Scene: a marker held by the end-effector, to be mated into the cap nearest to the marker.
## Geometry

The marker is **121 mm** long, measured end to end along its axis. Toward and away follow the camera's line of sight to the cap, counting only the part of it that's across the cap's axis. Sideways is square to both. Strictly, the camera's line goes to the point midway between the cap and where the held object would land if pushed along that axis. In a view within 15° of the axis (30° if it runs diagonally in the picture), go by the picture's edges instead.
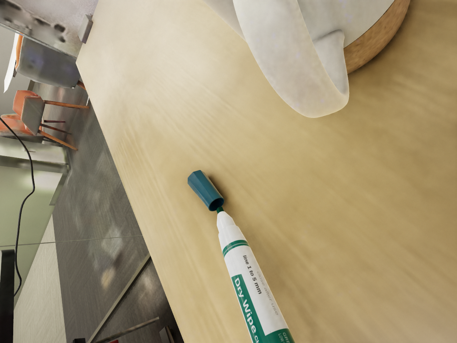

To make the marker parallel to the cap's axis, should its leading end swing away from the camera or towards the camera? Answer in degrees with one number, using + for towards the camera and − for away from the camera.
10
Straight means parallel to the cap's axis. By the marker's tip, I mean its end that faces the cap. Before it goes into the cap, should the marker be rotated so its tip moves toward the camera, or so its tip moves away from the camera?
It should be rotated so its tip moves toward the camera.
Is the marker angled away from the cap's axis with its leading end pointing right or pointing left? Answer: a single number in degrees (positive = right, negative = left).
12
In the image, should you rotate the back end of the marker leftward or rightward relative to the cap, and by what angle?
Rightward, 12°
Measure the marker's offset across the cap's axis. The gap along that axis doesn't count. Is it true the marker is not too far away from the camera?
Yes
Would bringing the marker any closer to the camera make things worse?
Yes
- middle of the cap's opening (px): (216, 204)
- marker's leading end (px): (219, 207)
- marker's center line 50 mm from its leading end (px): (243, 266)
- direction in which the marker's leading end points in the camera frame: [-0.32, -0.59, 0.74]
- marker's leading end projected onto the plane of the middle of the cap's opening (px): (216, 202)
